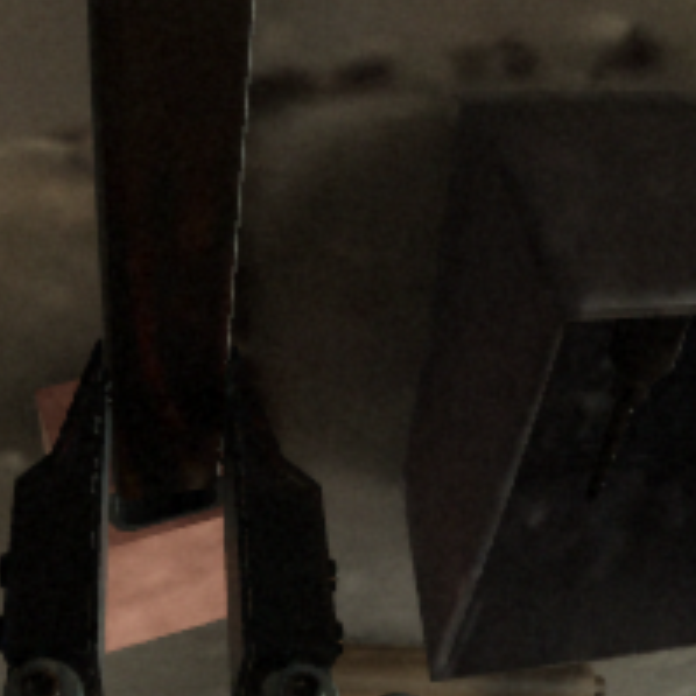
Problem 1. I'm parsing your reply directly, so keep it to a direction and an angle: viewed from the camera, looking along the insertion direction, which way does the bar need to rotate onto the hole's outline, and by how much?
counterclockwise 6°

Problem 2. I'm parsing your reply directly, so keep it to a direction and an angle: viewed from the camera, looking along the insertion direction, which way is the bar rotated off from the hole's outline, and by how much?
clockwise 6°

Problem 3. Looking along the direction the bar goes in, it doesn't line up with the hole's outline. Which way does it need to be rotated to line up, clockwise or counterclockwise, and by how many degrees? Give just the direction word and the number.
counterclockwise 6

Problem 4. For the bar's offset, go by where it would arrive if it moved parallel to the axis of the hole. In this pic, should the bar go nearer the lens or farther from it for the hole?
Farther

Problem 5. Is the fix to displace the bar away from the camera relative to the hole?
Yes

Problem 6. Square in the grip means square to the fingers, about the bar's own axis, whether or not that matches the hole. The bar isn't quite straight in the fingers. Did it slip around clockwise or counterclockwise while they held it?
It slipped around counterclockwise, 11 degrees.

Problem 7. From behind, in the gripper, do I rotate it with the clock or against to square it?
with

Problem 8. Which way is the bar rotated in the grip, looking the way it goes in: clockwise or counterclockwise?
counterclockwise
